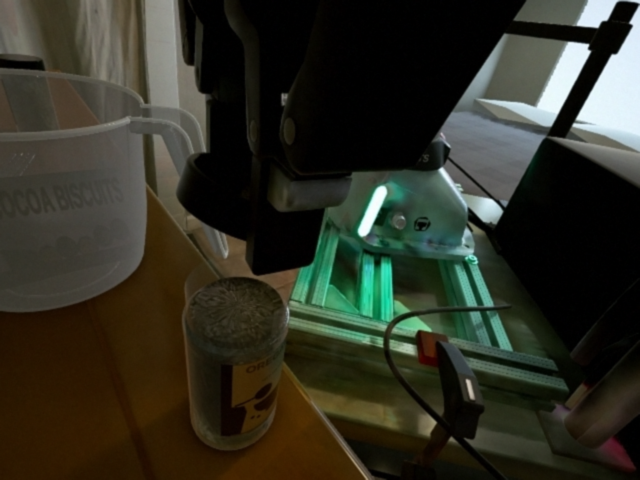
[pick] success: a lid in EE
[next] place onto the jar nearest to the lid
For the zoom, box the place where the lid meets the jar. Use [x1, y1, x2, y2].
[90, 100, 380, 390]
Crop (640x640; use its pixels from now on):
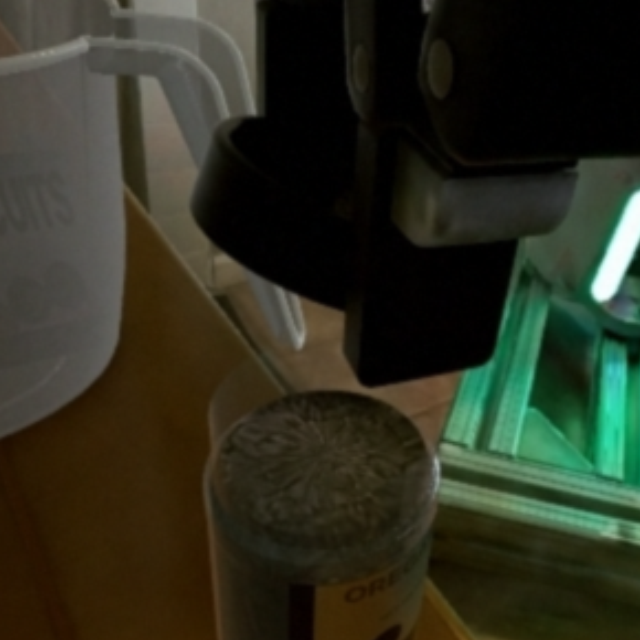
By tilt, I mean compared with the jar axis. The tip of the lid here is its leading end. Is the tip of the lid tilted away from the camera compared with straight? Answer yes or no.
no
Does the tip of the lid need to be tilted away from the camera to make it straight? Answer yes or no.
yes
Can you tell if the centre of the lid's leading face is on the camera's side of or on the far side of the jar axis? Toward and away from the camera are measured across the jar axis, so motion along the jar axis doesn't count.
far side
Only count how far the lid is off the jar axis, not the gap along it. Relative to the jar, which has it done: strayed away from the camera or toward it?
away
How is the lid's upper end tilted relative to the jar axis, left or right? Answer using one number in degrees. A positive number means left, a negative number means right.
-18
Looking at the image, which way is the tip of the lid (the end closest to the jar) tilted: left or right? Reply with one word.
left
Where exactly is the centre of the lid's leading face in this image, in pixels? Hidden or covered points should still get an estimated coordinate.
(334, 247)
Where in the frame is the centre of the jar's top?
(327, 454)
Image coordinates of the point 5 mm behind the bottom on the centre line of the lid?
(345, 220)
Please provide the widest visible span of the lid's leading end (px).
289
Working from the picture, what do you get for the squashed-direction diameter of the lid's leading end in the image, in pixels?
102
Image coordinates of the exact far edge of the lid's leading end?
(331, 200)
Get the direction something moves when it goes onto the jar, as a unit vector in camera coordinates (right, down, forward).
[-0.16, 0.83, 0.54]
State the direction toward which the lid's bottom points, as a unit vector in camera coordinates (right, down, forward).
[-0.43, 0.84, 0.34]
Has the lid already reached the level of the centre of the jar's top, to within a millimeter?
no
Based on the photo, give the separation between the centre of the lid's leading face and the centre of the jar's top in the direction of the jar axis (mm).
42
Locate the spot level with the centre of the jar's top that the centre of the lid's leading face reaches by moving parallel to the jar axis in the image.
(326, 436)
